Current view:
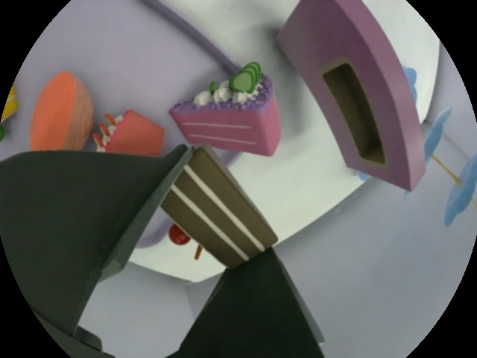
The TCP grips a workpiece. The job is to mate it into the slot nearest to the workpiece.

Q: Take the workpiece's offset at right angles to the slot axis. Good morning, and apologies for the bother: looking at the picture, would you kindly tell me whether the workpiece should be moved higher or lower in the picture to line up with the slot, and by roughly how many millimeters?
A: Lower, by 3.2 mm
